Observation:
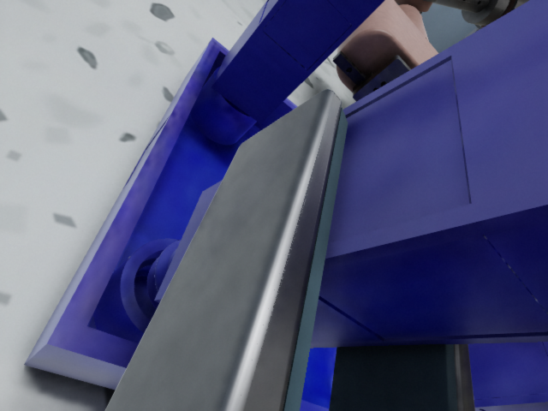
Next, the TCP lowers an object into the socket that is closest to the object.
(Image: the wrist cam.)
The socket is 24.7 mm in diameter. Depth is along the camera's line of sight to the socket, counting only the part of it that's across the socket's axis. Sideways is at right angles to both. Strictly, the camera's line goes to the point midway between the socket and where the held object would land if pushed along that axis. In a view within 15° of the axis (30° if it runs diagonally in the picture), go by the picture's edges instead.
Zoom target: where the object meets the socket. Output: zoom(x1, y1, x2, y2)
zoom(60, 10, 400, 350)
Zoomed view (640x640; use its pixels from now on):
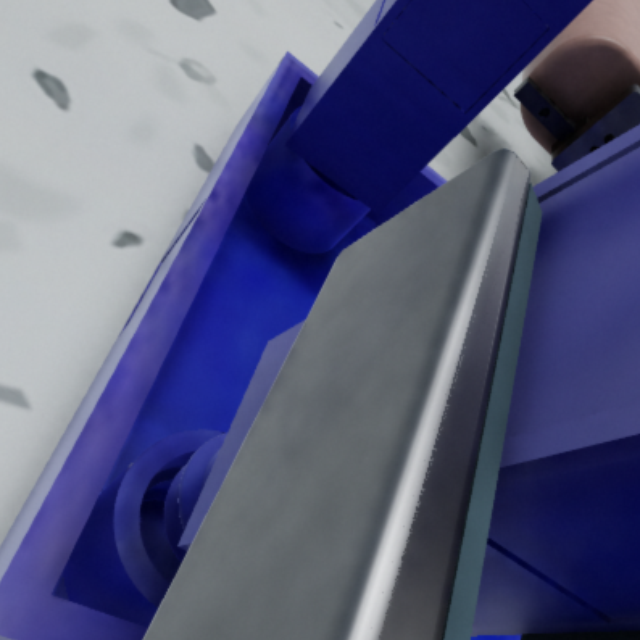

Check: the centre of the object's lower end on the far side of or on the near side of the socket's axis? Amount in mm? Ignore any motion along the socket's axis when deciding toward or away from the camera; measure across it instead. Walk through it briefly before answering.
Leading end at x=223, y=515, socket at x=216, y=521
Gap along the axis ≈ 3.2 mm
Pushed straight in, it lands at x=214, y=521
Its miss has a component of 1.6 px to the near side
Scale that way ≈ 5.62 px/mm
Offset = 1.6 / 5.62 = 0.3 mm
Answer: 0.3 mm to the near side
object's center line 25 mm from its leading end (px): x=316, y=488
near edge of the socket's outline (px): x=151, y=564
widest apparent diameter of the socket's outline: 153 px
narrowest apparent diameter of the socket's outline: 141 px
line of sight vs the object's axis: 30°
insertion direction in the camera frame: [-0.63, 0.45, 0.64]
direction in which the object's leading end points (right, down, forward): [-0.69, 0.29, 0.67]
